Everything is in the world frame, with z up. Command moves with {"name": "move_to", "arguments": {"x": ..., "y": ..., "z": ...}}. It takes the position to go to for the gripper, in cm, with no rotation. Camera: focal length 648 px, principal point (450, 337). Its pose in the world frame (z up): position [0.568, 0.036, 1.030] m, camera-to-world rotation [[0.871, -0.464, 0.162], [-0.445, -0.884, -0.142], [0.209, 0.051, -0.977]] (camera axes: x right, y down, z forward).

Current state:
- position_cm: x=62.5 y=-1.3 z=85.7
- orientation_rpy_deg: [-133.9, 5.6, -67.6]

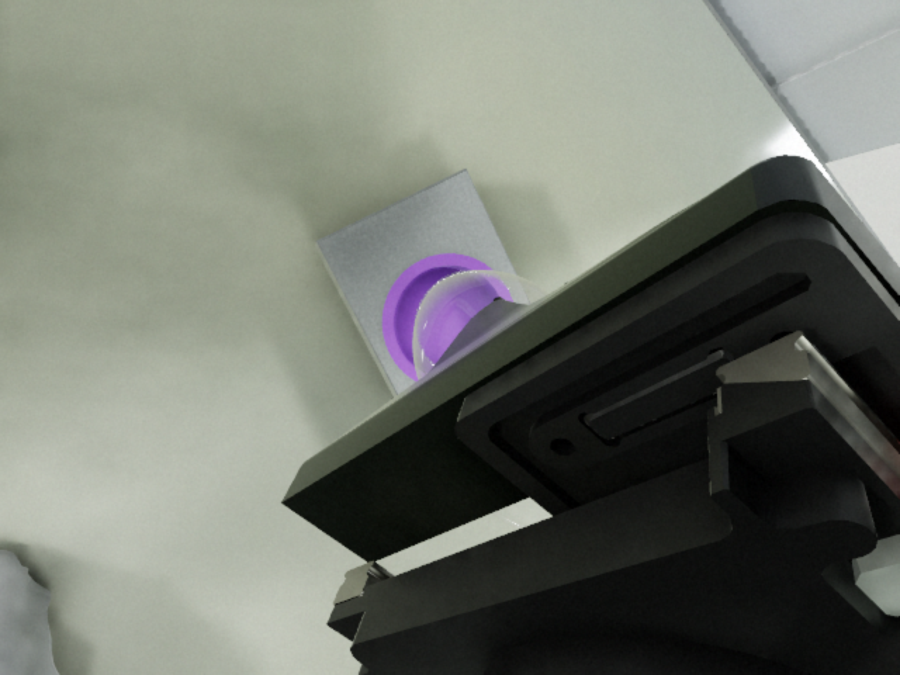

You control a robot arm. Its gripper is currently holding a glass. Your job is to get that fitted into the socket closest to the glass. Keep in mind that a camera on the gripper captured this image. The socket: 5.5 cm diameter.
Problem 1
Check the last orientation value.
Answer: [-133.9, 5.6, -67.6]
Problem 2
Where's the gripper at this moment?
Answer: x=62.5 y=-1.3 z=85.7
